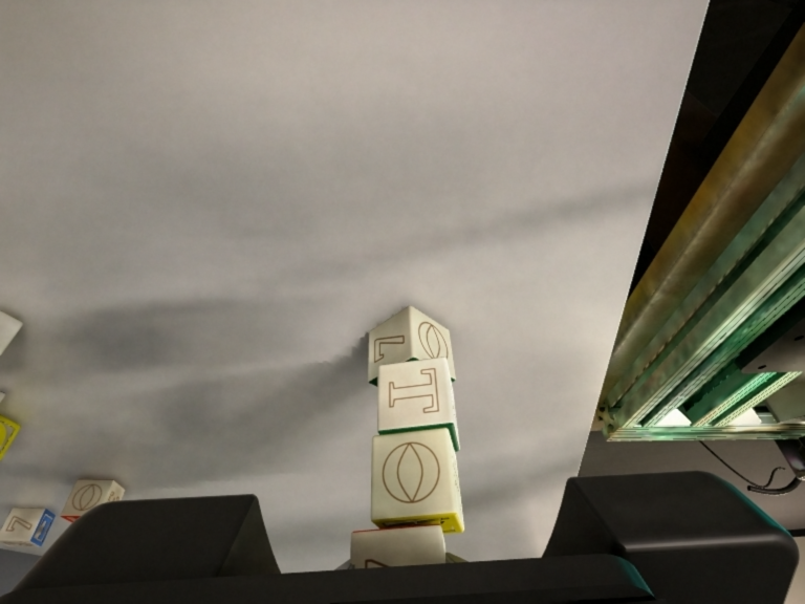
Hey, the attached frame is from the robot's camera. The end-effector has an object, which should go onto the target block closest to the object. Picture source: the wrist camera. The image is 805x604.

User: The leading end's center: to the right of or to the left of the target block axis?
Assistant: left
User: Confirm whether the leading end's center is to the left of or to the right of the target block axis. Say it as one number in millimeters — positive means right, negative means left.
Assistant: -7.1
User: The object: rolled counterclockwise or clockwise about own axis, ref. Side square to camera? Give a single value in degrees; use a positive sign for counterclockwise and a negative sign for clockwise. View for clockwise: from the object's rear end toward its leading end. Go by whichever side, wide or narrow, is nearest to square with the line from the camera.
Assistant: 6
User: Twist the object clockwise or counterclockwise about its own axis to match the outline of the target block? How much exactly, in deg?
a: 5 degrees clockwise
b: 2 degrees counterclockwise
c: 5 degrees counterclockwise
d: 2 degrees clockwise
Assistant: c
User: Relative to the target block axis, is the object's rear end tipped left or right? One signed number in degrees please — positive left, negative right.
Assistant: -1
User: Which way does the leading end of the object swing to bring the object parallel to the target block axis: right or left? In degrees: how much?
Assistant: 1 degree right
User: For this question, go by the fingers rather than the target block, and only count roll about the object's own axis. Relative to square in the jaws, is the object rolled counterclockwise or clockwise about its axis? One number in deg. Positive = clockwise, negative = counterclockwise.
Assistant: -8
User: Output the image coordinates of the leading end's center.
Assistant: [400, 535]
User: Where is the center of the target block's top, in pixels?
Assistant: [420, 527]
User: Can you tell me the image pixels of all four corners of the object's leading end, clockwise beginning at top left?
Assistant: [349, 530], [441, 522], [444, 540], [367, 546]
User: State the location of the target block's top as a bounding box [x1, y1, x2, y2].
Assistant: [369, 514, 465, 539]
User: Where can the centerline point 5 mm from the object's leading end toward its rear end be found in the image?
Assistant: [401, 552]
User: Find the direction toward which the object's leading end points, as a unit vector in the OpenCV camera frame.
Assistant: [-0.06, -0.76, 0.65]
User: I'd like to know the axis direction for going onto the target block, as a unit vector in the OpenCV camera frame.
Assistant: [-0.04, -0.76, 0.65]
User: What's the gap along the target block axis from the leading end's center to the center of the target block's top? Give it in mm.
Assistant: 2.2 mm
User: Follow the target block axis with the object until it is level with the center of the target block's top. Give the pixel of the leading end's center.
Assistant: [400, 528]
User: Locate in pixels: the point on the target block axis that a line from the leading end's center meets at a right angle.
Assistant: [420, 534]
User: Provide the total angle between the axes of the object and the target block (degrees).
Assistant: 1
